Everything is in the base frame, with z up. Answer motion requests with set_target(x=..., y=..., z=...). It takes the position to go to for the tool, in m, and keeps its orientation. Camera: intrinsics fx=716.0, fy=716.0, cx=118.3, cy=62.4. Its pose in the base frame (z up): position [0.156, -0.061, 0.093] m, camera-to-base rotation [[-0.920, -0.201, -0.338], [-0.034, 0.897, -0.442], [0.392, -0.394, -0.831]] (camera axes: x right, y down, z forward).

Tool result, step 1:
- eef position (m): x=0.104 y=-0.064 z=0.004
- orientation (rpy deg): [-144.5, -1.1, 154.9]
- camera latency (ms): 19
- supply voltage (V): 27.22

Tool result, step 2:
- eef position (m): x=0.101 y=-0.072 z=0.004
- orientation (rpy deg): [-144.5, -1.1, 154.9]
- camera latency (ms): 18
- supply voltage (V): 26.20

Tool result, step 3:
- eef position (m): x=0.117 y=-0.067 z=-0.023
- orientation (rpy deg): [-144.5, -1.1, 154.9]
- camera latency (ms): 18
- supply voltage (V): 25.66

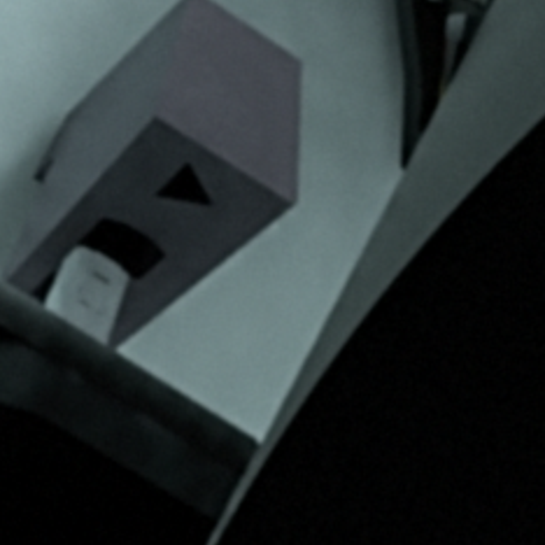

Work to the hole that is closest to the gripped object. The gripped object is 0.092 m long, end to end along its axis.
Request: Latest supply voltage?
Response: 25.66 V

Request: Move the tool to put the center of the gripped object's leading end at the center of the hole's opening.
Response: set_target(x=0.113, y=-0.071, z=-0.021)
